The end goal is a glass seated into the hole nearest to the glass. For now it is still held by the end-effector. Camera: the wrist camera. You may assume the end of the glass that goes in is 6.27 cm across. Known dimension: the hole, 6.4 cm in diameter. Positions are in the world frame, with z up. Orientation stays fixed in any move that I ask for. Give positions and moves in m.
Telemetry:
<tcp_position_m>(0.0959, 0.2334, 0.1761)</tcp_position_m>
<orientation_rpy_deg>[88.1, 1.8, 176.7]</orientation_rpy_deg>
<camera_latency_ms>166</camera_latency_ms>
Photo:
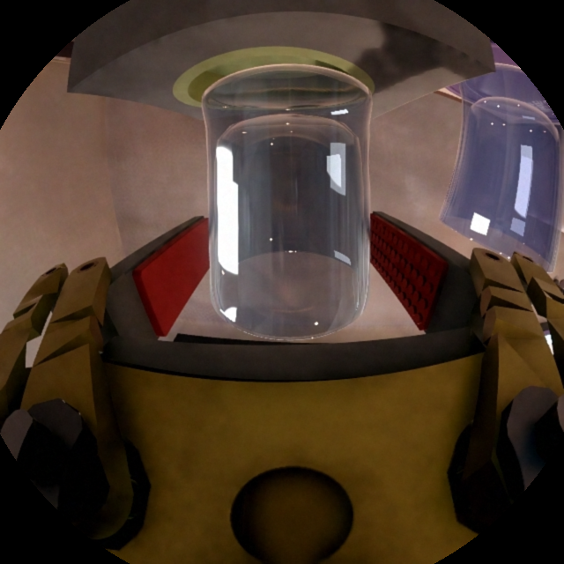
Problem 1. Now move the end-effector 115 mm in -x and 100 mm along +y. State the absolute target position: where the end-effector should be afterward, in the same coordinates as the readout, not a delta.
(-0.0191, 0.3334, 0.1761)
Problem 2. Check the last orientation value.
[88.1, 1.8, 176.7]
